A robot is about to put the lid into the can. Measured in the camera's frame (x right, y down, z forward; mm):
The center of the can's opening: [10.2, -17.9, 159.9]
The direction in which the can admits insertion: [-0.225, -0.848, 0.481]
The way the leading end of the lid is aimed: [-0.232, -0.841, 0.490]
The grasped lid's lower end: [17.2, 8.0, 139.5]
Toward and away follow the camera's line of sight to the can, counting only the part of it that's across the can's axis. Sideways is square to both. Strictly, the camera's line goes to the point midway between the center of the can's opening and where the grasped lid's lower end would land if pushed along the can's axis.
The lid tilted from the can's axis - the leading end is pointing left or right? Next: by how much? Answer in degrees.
left, 1°
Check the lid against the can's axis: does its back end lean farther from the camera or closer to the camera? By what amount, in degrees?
closer, 1°
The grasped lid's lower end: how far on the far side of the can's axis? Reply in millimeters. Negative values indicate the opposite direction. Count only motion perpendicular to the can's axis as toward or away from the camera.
-5
